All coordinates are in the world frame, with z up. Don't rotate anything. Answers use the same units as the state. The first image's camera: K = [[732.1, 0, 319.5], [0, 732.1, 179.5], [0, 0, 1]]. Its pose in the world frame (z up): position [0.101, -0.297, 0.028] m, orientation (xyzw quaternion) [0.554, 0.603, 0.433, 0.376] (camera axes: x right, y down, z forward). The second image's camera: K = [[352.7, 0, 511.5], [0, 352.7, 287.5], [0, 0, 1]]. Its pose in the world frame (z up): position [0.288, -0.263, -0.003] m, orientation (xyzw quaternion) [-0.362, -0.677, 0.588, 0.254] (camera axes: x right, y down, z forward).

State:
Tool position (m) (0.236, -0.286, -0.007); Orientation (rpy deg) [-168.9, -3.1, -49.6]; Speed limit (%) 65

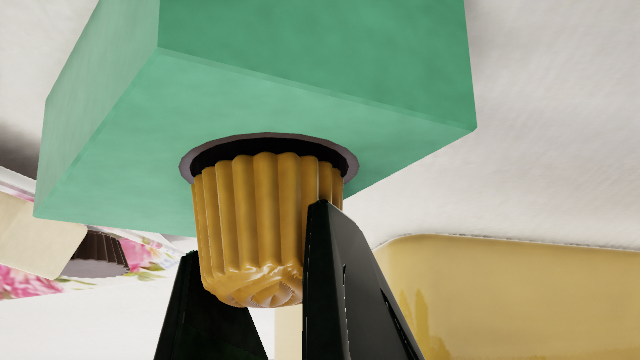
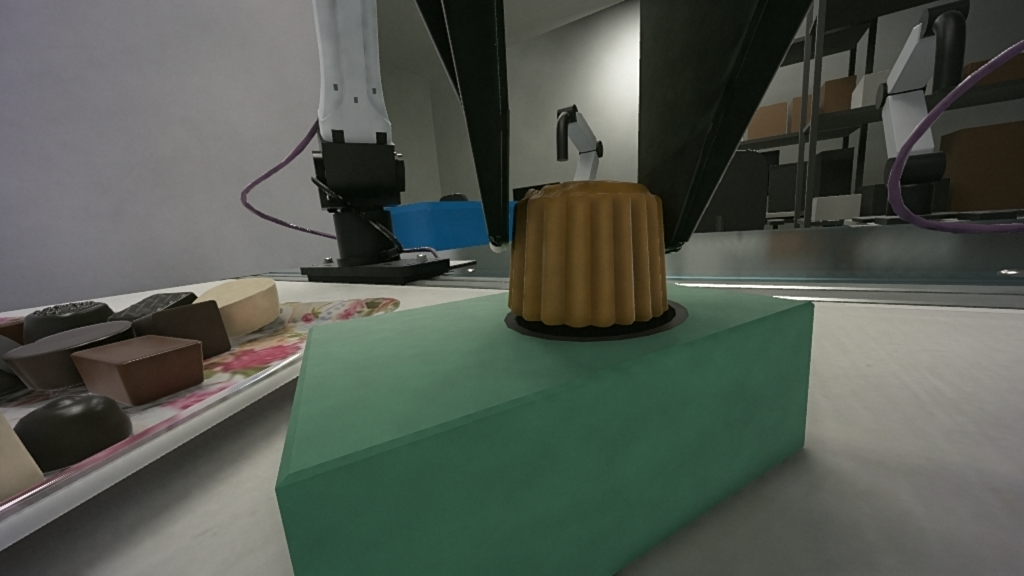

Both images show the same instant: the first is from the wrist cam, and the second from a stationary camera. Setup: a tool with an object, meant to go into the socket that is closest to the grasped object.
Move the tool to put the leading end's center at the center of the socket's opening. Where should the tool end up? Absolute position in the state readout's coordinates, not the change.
(0.234, -0.286, -0.009)

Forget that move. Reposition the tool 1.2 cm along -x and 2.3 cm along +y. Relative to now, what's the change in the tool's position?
(-0.012, 0.023, 0.000)
